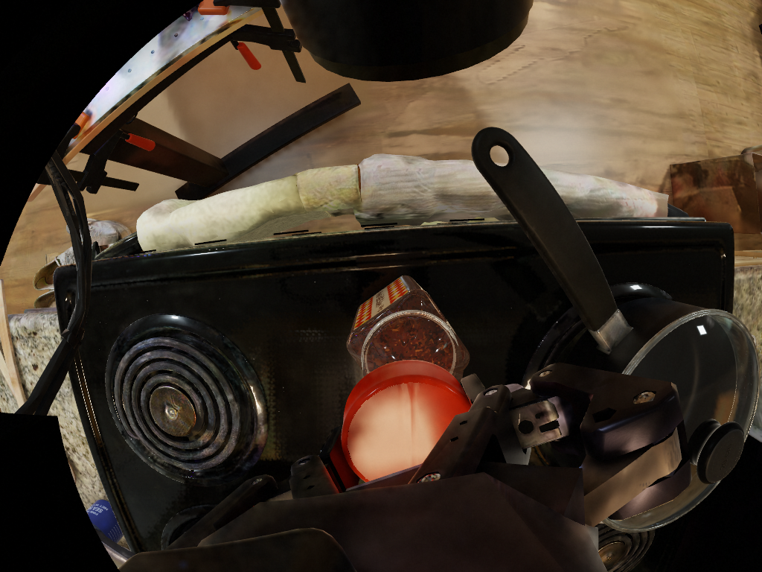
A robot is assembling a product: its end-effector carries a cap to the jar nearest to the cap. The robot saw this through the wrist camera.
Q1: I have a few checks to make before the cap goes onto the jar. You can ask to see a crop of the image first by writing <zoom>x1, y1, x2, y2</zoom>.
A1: <zoom>290, 250, 550, 510</zoom>
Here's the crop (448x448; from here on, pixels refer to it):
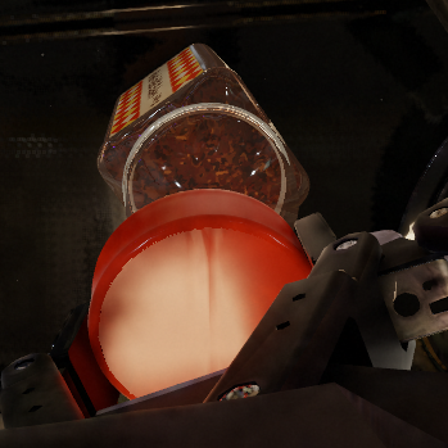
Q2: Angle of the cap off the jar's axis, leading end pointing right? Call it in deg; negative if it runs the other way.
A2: -0.4
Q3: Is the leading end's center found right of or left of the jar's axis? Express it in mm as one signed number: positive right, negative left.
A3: -7.7
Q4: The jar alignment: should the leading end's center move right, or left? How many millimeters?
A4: right, 7.7 mm
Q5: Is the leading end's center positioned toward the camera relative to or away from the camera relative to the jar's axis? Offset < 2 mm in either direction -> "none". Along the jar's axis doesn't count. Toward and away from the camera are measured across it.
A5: away
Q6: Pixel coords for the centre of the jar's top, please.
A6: (213, 207)
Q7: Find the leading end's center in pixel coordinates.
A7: (201, 290)
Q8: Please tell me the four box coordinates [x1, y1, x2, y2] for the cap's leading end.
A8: [92, 188, 306, 380]
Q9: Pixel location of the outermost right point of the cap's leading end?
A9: (307, 266)
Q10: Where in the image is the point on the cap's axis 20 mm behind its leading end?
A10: (207, 326)
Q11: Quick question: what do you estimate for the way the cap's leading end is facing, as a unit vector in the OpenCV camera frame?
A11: [-0.01, -0.11, 0.99]
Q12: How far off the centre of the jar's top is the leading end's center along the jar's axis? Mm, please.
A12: 24.7 mm
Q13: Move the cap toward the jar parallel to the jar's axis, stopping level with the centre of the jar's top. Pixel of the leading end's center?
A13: (196, 254)
